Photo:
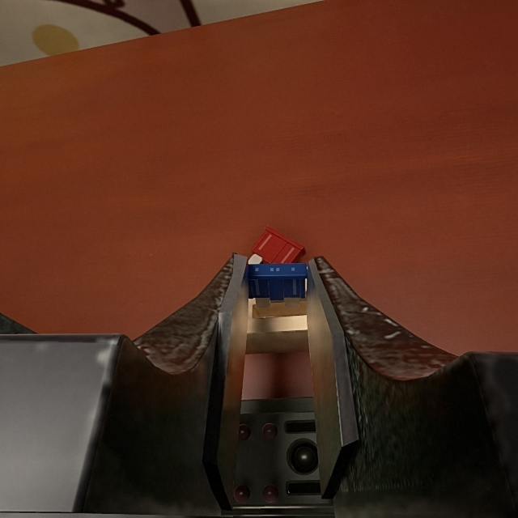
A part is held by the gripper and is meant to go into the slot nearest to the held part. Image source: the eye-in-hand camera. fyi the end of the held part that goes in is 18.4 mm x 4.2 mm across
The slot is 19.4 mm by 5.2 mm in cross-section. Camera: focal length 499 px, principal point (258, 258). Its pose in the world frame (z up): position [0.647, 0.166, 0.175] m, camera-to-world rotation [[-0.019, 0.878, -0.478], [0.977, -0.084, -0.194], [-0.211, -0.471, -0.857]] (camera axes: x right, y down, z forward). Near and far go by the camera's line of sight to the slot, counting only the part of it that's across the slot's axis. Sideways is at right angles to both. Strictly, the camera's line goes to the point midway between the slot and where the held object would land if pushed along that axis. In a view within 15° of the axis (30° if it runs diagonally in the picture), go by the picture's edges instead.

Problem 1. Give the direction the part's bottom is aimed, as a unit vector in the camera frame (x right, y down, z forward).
[0.07, 0.65, 0.76]
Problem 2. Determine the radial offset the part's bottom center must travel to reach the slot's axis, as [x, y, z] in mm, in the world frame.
[0.0, 0.4, 0.0]
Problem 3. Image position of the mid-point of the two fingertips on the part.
(276, 252)
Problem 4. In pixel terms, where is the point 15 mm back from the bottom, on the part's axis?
(275, 279)
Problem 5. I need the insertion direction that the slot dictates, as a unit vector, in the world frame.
[0.00, 0.00, -1.00]
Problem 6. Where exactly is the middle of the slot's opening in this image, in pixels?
(280, 309)
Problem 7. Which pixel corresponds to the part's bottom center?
(277, 306)
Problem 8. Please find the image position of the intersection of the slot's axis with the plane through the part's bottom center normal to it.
(278, 306)
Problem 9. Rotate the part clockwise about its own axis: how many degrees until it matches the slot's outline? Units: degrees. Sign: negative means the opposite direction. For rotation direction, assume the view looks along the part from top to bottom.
0.4
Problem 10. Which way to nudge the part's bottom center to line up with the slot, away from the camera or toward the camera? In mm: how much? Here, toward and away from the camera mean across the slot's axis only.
Toward, 0.2 mm
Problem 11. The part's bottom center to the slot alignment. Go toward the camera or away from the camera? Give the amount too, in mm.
Toward, 0.2 mm
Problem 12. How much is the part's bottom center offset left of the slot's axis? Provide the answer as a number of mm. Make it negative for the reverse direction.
0.3
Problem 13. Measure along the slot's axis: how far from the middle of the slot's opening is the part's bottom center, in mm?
2.3 mm
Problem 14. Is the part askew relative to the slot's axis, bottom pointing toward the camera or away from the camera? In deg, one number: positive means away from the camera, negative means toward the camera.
-8.4
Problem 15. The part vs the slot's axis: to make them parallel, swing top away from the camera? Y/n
No
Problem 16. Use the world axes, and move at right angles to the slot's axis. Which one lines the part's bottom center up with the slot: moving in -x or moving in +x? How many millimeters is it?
0.0 mm
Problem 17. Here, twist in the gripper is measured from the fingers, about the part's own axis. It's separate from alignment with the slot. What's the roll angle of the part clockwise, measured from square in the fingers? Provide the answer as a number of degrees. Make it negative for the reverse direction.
1.2
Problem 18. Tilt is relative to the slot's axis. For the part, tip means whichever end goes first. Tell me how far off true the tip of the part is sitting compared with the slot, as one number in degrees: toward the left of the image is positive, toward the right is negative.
11.5°
